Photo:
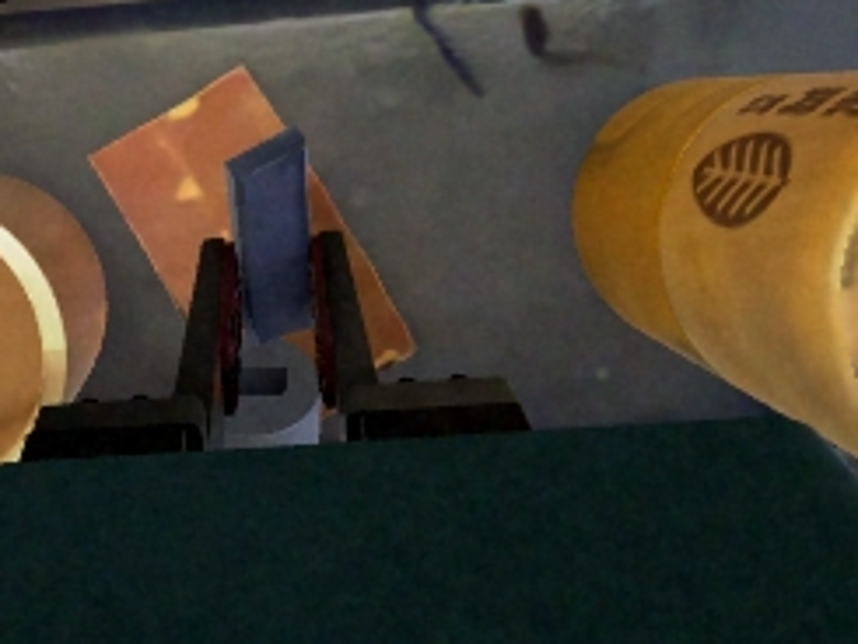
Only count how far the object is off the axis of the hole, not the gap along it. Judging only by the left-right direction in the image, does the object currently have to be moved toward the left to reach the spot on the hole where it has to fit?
Yes

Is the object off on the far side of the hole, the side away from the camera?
No

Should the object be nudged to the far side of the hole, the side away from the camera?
Yes

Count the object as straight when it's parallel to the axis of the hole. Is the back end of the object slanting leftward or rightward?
It slants leftward.

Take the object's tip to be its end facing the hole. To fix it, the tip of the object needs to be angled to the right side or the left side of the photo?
It needs to be angled to the left side.

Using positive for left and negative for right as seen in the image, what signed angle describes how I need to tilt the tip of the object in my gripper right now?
5°

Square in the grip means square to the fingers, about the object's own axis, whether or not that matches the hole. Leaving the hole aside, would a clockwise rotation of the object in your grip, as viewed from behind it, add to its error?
No

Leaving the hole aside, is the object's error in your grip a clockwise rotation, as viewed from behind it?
No

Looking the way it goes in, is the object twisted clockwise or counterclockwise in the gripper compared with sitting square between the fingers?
It's twisted counterclockwise in the gripper.

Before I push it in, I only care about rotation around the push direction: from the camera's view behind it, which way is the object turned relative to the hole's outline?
Counterclockwise
